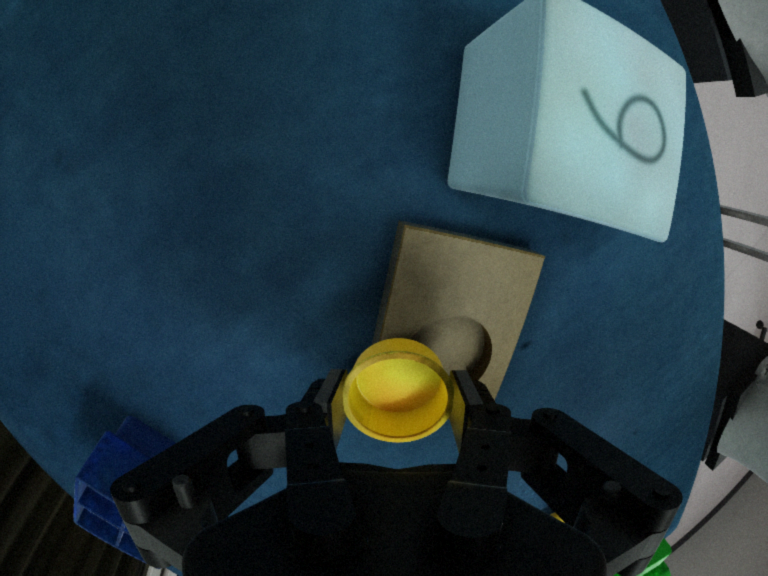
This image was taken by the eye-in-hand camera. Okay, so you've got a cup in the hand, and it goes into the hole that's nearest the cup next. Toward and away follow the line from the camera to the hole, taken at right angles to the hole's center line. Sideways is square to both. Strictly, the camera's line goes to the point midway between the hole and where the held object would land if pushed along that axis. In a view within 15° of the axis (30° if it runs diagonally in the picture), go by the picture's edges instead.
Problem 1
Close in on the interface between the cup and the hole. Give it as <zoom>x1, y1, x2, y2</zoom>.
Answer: <zoom>230, 190, 580, 540</zoom>
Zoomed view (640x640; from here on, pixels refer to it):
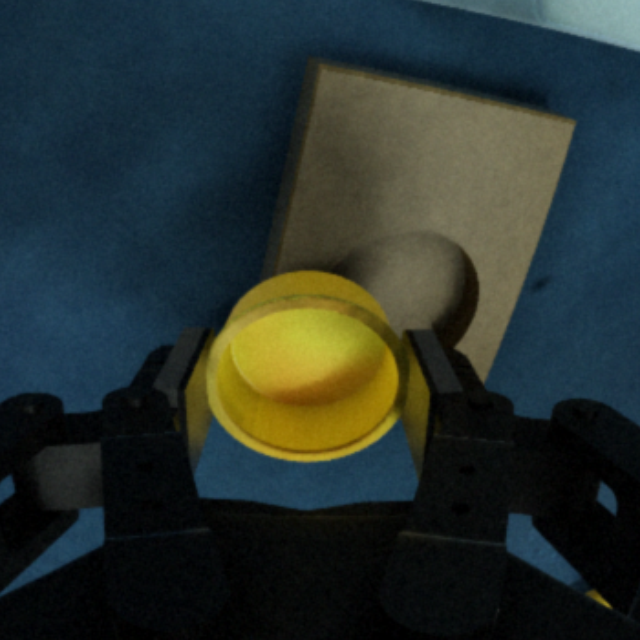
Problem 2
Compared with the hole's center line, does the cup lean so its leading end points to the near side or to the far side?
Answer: far side
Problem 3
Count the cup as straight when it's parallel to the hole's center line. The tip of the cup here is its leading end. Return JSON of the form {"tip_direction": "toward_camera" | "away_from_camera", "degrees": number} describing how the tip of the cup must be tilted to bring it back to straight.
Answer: {"tip_direction": "toward_camera", "degrees": 5}
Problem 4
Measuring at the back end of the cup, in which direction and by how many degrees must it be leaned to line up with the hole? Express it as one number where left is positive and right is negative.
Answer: -9°
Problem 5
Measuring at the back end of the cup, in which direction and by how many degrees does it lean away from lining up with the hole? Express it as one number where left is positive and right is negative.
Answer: +9°
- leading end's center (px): (307, 342)
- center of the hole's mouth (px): (399, 308)
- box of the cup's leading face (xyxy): [224, 269, 390, 407]
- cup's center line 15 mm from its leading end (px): (307, 377)
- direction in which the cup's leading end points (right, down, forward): [0.04, -0.32, 0.95]
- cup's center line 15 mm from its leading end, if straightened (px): (319, 377)
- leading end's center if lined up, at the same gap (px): (409, 325)
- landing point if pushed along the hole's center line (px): (301, 325)
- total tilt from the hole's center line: 10 deg
